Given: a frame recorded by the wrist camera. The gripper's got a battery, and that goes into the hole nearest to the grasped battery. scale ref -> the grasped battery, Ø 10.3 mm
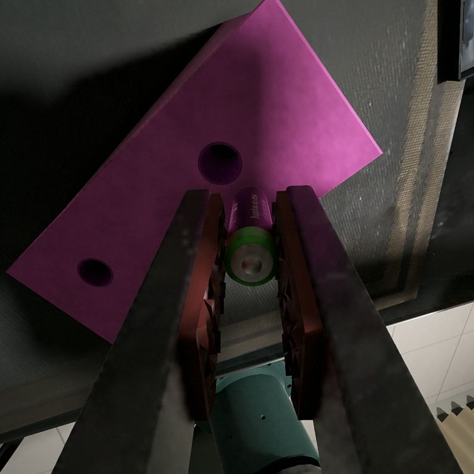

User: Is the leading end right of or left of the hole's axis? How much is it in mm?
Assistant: right, 11.0 mm
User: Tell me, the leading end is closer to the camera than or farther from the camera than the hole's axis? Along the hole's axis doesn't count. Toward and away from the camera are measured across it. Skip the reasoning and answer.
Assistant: farther
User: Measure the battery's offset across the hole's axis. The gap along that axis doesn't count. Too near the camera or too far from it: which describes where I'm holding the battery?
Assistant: Too far from it.
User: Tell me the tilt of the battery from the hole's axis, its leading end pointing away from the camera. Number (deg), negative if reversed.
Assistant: 10
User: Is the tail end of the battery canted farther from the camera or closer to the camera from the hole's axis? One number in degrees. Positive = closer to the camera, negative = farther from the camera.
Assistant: 10
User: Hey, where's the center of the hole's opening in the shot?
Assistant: (220, 164)
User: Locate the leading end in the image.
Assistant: (250, 202)
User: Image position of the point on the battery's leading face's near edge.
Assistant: (252, 186)
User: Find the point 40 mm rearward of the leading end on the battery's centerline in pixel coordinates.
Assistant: (251, 256)
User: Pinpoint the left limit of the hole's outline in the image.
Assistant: (200, 161)
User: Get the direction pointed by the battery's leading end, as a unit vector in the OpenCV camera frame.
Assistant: [0.03, -0.35, 0.94]
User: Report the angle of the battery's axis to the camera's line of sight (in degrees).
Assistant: 15°
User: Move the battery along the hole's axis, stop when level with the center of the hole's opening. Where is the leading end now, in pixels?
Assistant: (250, 184)
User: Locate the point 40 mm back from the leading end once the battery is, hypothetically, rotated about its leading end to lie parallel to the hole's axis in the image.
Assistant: (249, 287)
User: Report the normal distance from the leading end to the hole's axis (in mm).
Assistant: 12.4 mm
